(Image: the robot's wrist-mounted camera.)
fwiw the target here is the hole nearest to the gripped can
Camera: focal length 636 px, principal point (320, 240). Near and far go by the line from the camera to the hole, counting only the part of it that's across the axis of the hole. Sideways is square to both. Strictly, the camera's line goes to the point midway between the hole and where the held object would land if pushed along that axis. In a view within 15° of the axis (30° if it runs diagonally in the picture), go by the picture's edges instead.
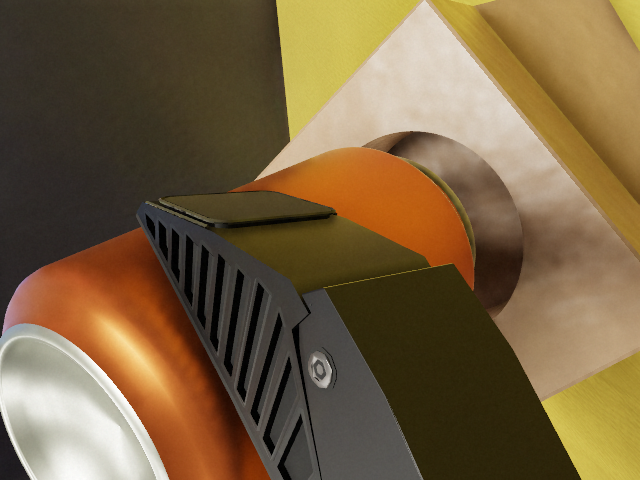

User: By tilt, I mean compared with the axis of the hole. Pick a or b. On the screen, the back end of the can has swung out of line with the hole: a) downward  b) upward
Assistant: a
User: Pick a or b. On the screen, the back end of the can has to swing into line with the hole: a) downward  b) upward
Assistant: b
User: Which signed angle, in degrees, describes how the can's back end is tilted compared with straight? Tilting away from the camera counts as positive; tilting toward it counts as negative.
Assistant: +7°
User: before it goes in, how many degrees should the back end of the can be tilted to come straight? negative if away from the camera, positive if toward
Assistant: +7°
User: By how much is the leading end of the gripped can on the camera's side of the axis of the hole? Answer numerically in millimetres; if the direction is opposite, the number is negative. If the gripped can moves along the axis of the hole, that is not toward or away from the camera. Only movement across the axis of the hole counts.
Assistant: -0.8
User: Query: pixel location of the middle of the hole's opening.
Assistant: (413, 240)
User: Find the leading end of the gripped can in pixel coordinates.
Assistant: (393, 239)
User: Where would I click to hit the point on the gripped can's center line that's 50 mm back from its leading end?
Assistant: (297, 305)
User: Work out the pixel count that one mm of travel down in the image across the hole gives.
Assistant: 3.1
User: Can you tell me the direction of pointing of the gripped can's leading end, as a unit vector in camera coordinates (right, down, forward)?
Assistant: [0.57, -0.33, 0.75]
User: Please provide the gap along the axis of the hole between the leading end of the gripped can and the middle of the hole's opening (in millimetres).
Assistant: 9.8 mm
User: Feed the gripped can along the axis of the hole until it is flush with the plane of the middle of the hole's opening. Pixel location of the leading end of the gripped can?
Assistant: (406, 233)
